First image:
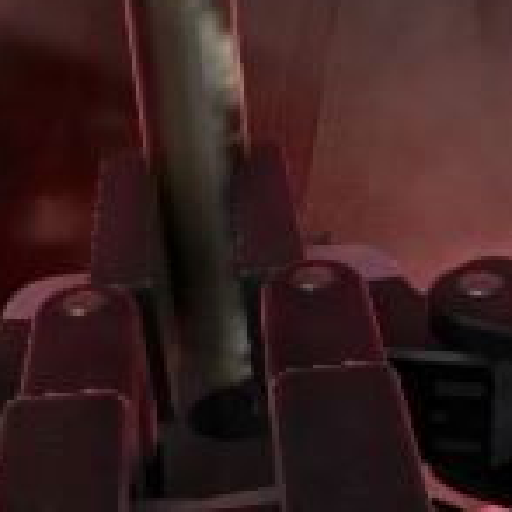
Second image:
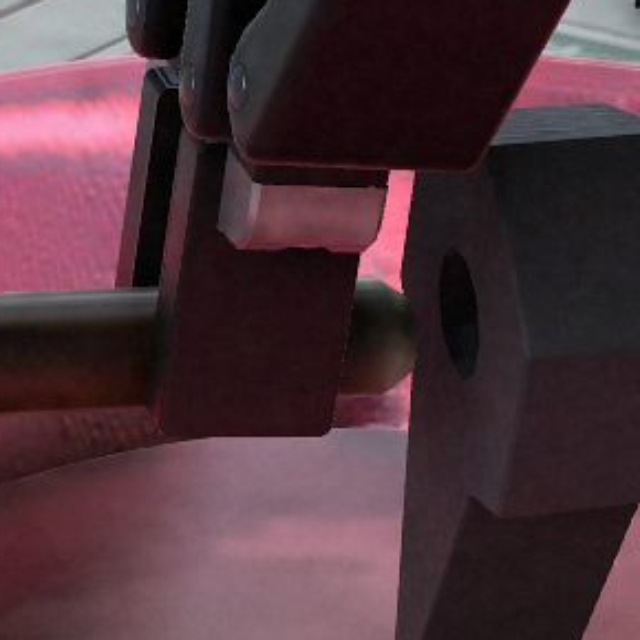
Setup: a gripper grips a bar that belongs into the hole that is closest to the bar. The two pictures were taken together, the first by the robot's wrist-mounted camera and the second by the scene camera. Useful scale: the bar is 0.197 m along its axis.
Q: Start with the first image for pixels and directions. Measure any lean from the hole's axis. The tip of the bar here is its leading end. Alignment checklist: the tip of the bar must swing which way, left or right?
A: left
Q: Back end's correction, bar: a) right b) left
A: a
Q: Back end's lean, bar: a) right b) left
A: b
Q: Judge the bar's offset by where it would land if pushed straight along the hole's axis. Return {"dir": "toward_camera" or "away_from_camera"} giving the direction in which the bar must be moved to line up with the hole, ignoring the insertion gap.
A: {"dir": "toward_camera"}
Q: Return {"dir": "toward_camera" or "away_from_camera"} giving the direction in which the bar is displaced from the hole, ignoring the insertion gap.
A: {"dir": "away_from_camera"}
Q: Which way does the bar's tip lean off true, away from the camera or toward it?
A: Away
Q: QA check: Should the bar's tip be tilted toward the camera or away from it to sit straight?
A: The tip should be tilted 3.8° toward the camera.
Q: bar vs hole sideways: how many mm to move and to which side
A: 1.8 mm, right
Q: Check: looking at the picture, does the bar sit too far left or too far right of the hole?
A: Too far left
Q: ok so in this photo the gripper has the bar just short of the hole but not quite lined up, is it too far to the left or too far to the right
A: too far to the left
